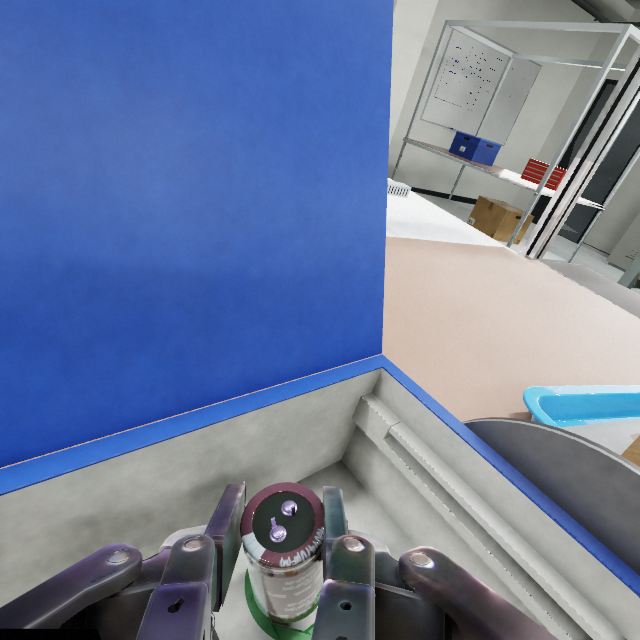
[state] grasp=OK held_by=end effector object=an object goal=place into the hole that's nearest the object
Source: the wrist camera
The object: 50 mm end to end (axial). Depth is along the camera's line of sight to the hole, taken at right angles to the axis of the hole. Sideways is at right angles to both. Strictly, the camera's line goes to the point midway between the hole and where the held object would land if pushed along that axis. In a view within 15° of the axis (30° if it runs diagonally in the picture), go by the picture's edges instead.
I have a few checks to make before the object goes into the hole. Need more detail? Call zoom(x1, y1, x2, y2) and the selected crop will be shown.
zoom(200, 420, 420, 640)
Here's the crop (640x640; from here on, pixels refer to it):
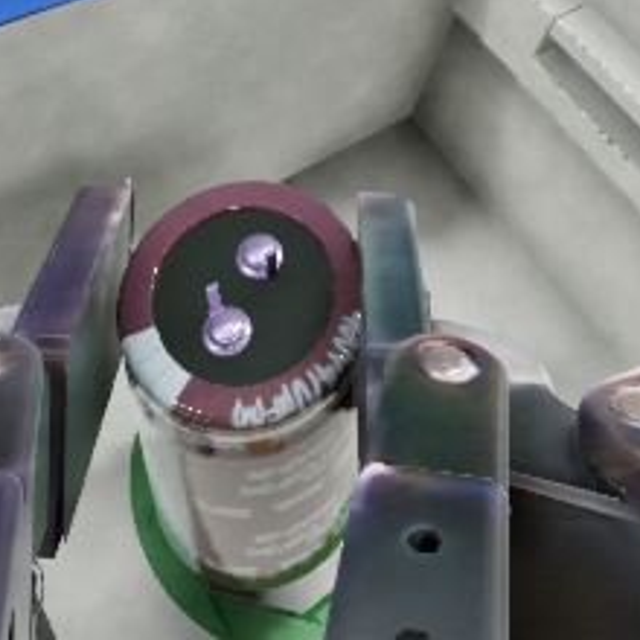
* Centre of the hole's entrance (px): [277, 472]
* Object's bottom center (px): [260, 467]
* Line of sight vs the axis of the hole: 28°
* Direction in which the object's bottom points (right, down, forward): [0.00, 0.83, 0.55]
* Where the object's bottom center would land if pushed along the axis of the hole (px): [250, 488]
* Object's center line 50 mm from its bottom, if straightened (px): [353, 264]
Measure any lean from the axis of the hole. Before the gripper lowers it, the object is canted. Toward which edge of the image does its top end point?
Left
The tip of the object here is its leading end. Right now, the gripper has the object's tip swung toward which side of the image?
Right
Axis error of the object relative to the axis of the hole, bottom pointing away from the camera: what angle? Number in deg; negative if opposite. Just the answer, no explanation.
8
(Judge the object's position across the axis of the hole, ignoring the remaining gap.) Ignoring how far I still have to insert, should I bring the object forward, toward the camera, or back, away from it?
I should bring it back.
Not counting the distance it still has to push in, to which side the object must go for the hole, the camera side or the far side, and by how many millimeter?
To the far side, 4.0 mm.
